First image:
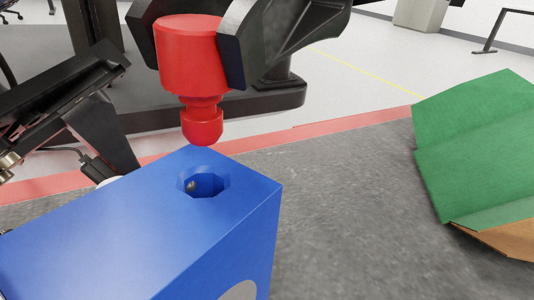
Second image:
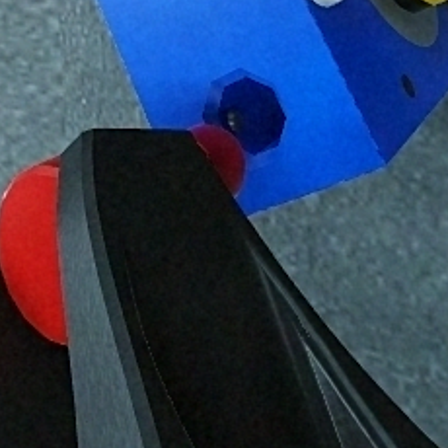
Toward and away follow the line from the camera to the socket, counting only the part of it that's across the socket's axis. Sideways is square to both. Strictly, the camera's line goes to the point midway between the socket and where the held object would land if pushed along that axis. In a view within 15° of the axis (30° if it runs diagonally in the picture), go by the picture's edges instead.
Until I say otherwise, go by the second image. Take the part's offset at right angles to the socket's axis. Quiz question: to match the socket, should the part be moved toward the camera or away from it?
Away from it

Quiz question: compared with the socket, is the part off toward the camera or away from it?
Toward it

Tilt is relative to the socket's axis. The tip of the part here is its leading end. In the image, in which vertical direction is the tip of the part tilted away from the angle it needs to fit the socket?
Down

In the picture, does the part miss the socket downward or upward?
It misses downward in the picture.

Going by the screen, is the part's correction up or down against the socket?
The correction is up on the screen.
